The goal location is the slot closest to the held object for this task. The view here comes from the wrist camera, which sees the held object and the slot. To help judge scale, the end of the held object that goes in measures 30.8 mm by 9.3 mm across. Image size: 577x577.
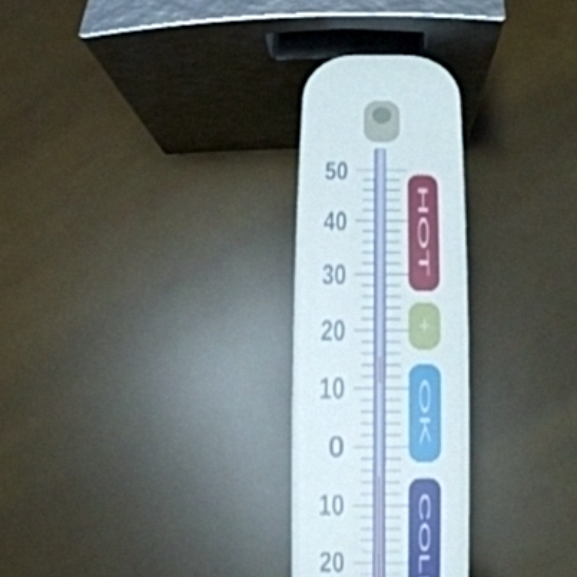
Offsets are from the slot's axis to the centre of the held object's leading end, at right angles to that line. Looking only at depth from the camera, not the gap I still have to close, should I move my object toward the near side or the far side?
Toward the near side.
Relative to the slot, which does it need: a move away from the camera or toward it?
toward
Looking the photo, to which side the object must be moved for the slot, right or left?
Left
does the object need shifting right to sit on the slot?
no
